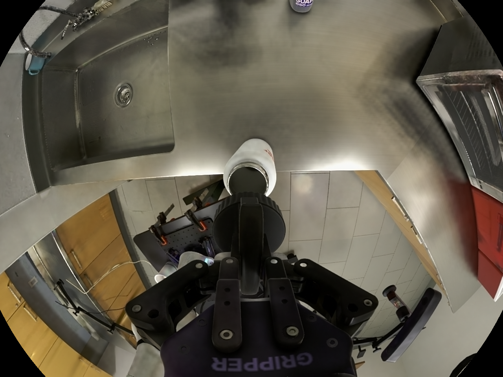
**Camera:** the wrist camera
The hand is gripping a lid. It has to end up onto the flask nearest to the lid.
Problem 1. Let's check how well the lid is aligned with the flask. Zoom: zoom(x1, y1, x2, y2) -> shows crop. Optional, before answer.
zoom(150, 130, 310, 290)
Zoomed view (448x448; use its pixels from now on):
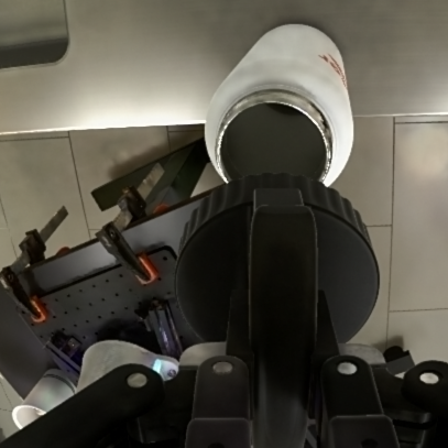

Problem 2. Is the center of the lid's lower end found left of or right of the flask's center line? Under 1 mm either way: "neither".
Right

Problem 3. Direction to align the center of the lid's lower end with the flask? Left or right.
Left

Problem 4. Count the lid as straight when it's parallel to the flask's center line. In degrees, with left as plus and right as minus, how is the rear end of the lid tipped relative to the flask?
-5°

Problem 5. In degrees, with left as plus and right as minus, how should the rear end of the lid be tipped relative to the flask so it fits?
+5°

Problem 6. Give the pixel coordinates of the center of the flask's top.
(272, 154)

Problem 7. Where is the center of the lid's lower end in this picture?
(275, 257)

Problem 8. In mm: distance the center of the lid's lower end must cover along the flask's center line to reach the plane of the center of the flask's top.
102.1 mm

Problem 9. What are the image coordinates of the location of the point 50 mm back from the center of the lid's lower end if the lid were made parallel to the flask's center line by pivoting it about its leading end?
(259, 347)

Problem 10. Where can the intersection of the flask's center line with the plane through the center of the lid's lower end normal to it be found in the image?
(246, 252)

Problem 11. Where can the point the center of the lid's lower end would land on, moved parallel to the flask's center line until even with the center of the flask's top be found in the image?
(292, 158)

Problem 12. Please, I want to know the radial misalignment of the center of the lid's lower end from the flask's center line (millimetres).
10.7 mm
